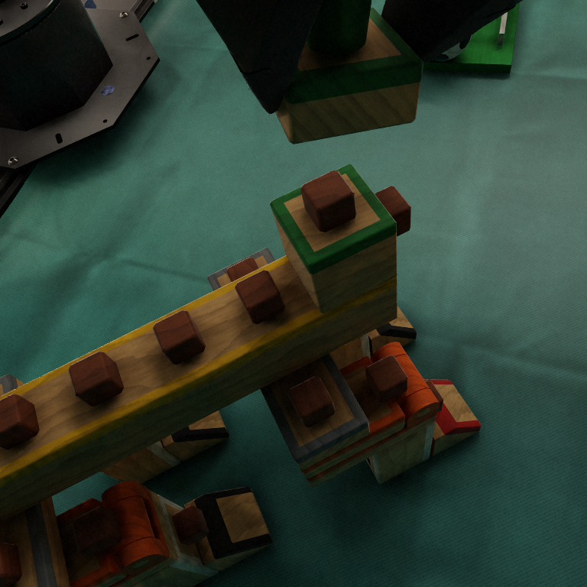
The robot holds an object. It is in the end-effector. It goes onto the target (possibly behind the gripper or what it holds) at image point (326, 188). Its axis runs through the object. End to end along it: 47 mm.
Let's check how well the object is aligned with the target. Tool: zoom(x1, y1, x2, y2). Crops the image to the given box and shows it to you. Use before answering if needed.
zoom(80, 20, 440, 380)
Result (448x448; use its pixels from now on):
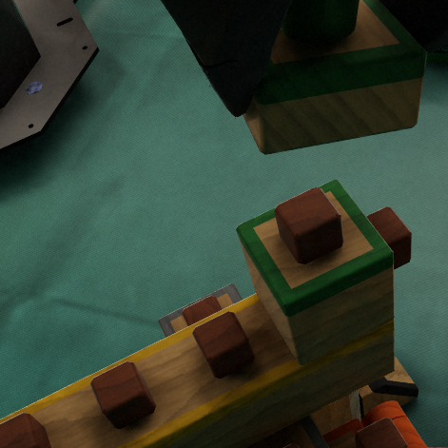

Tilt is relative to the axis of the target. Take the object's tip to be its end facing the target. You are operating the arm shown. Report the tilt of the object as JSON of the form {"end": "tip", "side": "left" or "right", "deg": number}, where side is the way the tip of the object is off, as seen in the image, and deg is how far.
{"end": "tip", "side": "left", "deg": 8}

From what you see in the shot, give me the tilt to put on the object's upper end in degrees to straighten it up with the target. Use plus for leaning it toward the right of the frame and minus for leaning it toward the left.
-8°

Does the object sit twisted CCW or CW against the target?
It sits twisted 10° CW.

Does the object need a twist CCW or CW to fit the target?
It needs a 10° twist CCW.

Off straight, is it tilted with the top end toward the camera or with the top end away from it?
Top away

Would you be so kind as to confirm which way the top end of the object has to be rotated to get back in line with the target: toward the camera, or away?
Toward

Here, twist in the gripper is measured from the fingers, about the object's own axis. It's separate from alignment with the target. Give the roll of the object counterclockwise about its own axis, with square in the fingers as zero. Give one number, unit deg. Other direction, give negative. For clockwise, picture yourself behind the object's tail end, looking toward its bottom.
-9

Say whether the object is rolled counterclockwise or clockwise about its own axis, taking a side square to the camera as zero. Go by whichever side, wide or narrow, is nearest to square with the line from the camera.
counterclockwise

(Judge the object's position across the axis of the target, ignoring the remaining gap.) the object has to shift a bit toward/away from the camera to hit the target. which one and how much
away, 1.6 mm

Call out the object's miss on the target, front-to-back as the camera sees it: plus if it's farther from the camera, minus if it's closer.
-1.6 mm
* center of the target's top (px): (306, 209)
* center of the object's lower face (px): (316, 103)
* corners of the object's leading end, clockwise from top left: (224, 79), (362, 56), (419, 129), (261, 158)
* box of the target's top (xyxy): [272, 182, 341, 237]
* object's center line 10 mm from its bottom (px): (317, 55)
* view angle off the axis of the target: 42°
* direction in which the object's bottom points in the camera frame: [0.04, 0.67, 0.75]
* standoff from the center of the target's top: 32.9 mm
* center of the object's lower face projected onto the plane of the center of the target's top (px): (330, 210)
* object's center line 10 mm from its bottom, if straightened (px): (311, 61)
